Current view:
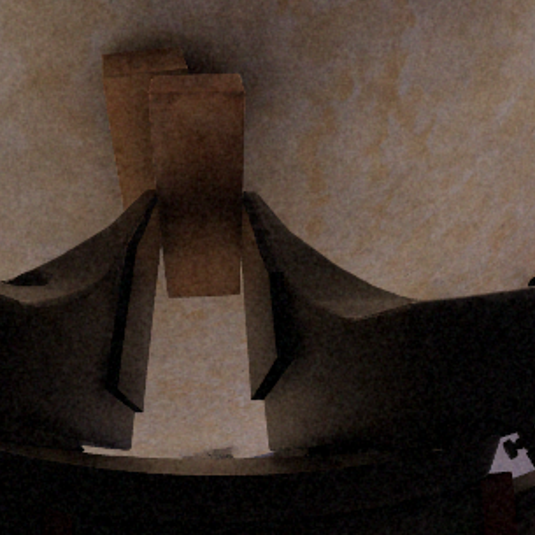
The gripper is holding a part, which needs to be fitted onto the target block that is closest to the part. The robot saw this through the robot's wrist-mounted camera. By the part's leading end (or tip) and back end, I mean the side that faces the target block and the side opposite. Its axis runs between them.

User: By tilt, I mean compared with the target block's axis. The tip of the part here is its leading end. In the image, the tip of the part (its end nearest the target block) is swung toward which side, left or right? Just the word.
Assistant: right

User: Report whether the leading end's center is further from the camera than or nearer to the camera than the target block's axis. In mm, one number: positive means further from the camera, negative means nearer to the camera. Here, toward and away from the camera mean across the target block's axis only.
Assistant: +1.4

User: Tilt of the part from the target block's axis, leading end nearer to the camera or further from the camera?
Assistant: Further

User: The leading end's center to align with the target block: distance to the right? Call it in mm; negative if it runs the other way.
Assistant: -13.4

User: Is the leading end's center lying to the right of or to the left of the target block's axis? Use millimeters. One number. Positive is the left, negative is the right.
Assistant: -13.4
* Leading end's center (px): [199, 184]
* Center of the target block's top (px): [154, 169]
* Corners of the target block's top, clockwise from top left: [100, 76], [189, 66], [194, 235], [129, 245]
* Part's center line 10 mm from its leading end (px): [199, 202]
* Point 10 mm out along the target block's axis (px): [158, 190]
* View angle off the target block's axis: 42°
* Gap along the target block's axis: 10.4 mm
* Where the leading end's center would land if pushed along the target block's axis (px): [193, 163]
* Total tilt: 15°
